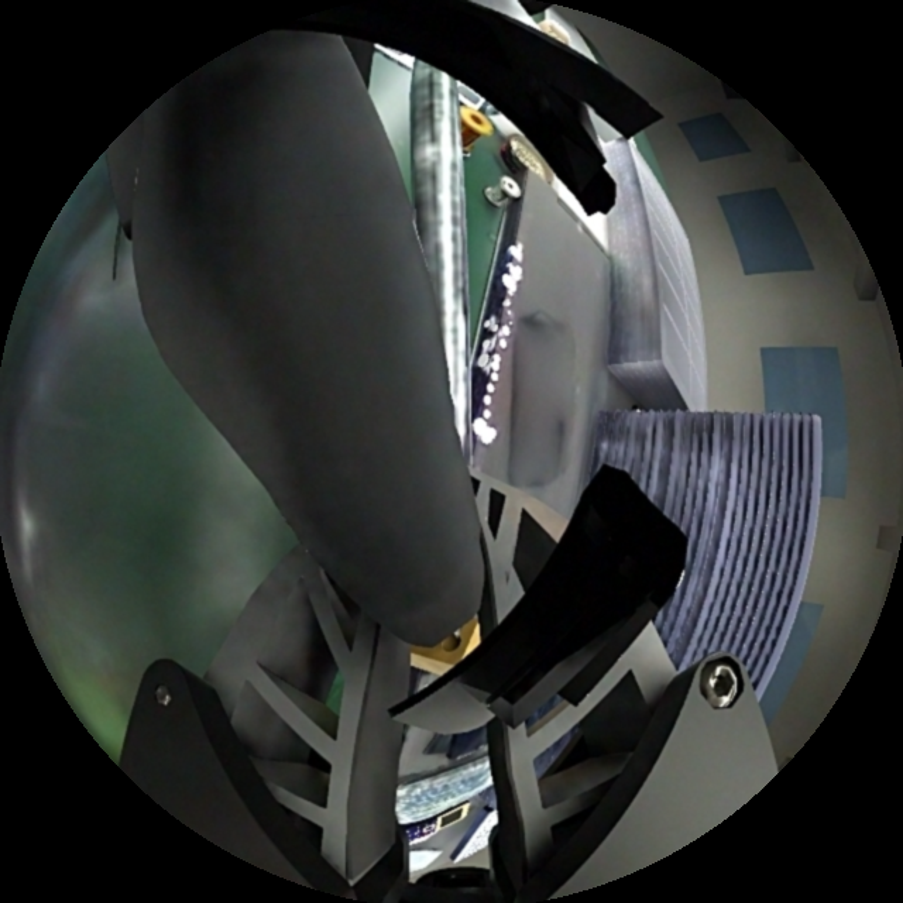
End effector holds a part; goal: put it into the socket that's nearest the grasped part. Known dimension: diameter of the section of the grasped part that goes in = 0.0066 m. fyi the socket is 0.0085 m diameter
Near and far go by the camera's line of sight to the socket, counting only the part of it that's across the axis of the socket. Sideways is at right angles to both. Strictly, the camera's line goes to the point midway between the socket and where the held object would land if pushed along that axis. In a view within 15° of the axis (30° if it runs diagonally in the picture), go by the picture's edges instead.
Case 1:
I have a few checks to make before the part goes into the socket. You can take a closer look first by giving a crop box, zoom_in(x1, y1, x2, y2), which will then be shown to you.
zoom_in(400, 570, 550, 720)
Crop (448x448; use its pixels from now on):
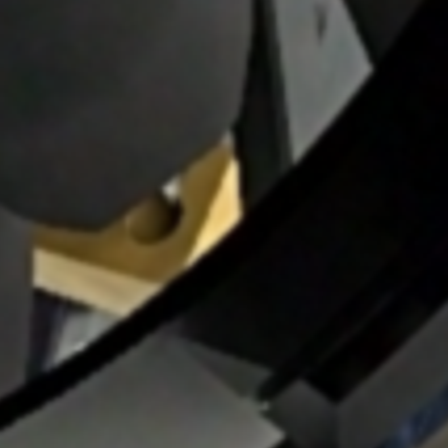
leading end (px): [171, 201]
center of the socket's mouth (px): [154, 216]
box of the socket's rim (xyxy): [126, 189, 182, 244]
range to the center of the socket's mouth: 13.3 cm
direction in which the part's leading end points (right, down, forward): [0.04, 0.90, 0.43]
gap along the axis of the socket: 3.1 mm
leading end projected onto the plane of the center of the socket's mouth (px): [182, 211]
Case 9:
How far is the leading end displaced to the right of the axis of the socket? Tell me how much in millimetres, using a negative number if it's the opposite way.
3.1
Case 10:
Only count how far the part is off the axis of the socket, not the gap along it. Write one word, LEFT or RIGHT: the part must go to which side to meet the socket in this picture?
LEFT
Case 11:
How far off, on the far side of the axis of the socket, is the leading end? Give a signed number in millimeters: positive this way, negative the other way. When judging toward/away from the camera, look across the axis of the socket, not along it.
-2.8
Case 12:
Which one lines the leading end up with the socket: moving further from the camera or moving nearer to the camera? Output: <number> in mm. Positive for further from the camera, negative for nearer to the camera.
2.8
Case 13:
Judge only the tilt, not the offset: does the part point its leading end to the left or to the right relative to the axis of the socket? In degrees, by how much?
Can't tell exactly from this view: probably between 30° left and 2° right. A closer look or another angle would help.
